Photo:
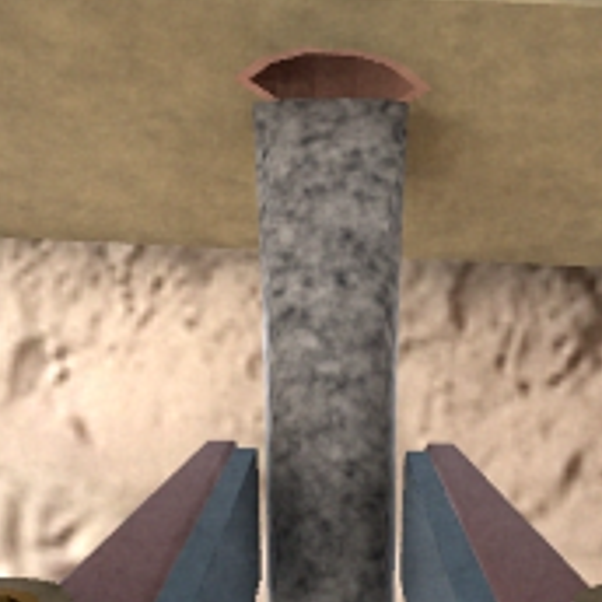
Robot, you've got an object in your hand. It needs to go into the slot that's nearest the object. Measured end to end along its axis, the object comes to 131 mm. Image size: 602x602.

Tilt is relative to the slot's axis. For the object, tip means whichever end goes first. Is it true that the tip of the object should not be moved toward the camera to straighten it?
No

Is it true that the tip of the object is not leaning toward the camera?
Yes

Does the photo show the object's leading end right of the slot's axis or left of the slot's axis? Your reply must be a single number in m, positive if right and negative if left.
0.000

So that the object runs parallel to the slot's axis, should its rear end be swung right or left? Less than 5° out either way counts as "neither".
neither

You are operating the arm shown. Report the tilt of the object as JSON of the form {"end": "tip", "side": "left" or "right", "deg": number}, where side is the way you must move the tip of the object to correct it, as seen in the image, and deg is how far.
{"end": "tip", "side": "right", "deg": 3}

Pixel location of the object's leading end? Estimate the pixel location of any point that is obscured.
(330, 102)

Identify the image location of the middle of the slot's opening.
(332, 83)

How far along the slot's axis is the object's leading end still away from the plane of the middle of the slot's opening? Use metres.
0.003 m

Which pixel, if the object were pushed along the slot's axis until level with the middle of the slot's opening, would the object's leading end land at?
(331, 83)
